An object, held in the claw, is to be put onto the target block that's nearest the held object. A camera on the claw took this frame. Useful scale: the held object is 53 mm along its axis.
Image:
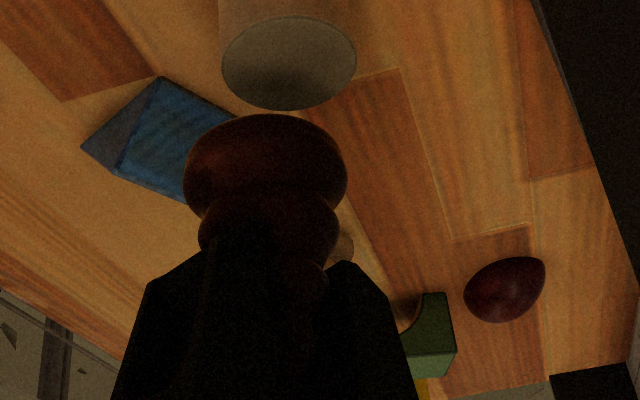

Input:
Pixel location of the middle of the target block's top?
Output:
(289, 68)
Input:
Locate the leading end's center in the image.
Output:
(263, 154)
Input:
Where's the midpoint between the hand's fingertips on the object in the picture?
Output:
(265, 270)
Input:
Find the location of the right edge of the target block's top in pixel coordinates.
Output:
(358, 63)
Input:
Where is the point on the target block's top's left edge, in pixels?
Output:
(220, 74)
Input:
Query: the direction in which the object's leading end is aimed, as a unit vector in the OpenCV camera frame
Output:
[-0.10, -0.83, 0.54]
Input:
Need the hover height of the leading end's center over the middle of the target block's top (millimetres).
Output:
13.7
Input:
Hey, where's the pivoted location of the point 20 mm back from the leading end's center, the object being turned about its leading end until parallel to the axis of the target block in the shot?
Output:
(269, 236)
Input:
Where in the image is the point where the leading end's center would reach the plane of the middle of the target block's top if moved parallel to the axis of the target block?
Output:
(260, 104)
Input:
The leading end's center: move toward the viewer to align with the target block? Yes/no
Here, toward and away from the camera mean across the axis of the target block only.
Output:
yes
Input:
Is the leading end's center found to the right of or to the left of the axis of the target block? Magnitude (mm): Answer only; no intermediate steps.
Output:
7.0 mm left
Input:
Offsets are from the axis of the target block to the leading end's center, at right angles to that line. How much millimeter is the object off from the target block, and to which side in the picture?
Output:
7.0 mm to the left
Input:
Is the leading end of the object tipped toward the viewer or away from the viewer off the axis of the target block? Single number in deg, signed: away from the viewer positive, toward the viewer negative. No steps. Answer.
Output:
0
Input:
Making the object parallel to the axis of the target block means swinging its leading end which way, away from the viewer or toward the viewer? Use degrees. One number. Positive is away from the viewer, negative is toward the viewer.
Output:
0
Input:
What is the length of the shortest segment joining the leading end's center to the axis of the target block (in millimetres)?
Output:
12.5
